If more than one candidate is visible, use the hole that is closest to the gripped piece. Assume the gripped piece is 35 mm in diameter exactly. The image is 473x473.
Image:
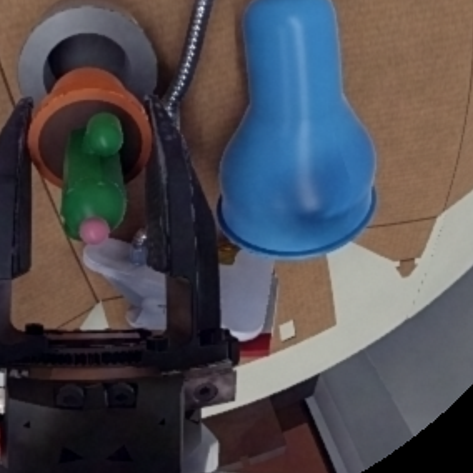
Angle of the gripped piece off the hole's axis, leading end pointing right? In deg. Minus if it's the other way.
0

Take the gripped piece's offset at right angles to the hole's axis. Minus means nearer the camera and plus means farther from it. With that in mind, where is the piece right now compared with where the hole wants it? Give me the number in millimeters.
+1.6 mm

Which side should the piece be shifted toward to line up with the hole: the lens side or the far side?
the lens side
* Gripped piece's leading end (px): (88, 103)
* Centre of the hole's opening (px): (87, 76)
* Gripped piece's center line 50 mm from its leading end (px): (92, 192)
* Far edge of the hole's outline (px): (88, 116)
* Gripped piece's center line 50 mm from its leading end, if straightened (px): (91, 190)
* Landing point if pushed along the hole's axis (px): (87, 80)
